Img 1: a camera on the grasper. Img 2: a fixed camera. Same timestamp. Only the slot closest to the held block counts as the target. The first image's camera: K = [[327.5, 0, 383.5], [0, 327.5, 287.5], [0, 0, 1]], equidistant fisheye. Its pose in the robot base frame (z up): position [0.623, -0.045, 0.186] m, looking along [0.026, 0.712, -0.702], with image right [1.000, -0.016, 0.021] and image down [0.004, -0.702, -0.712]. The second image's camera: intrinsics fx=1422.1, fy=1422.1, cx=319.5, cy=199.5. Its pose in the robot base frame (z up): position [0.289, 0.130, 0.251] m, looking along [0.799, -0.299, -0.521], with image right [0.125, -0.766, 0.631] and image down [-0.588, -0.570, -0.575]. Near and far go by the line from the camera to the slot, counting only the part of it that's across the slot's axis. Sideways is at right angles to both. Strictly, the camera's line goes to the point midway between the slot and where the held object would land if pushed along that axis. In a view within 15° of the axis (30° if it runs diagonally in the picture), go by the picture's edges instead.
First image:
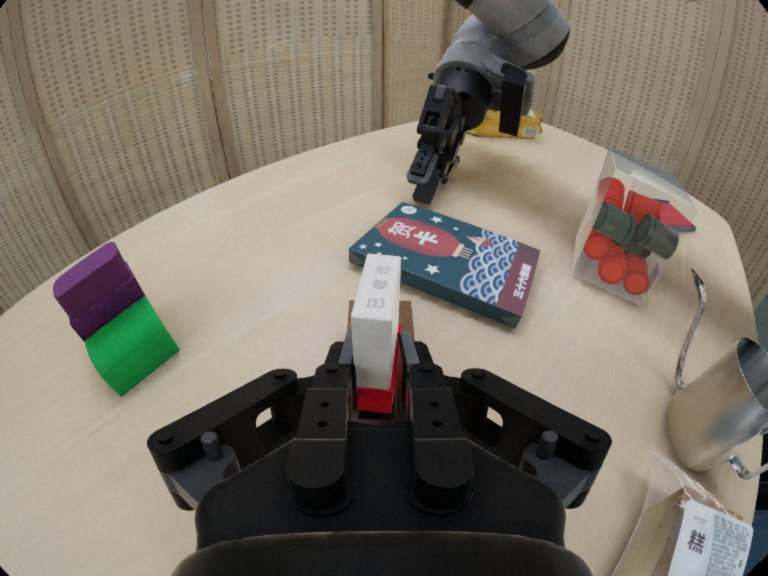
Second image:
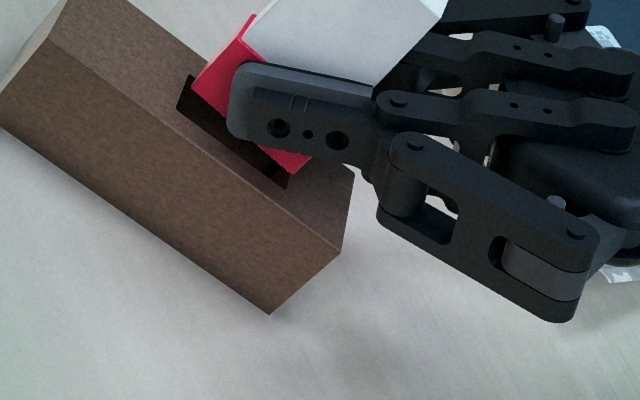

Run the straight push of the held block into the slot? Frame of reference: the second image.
No. Twist the held block 8° anticlockwise, as seen from its rear end. Then slide it straight in.
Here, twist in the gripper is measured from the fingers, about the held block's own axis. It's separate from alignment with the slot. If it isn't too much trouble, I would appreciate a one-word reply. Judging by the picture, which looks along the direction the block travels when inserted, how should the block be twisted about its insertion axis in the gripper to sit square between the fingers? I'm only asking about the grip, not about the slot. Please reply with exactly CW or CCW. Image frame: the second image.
CCW
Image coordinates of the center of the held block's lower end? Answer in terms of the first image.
[377, 377]
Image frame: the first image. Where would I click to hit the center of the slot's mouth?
[377, 384]
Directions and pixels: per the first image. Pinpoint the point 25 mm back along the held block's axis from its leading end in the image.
[378, 349]
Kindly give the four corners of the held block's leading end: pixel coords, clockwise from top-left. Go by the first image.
[366, 345], [399, 349], [391, 414], [354, 409]
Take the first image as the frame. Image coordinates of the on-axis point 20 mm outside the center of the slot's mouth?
[377, 363]
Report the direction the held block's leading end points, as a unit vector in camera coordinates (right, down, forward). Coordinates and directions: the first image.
[-0.02, 0.72, 0.69]
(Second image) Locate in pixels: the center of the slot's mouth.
[237, 131]
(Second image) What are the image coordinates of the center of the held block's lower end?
[250, 117]
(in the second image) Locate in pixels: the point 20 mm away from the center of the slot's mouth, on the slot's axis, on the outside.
[280, 89]
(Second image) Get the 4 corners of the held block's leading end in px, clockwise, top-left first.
[208, 60], [307, 146], [292, 176], [189, 87]
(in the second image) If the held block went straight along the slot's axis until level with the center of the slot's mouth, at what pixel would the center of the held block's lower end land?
[237, 131]
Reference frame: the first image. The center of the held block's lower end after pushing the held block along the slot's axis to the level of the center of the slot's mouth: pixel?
[377, 383]
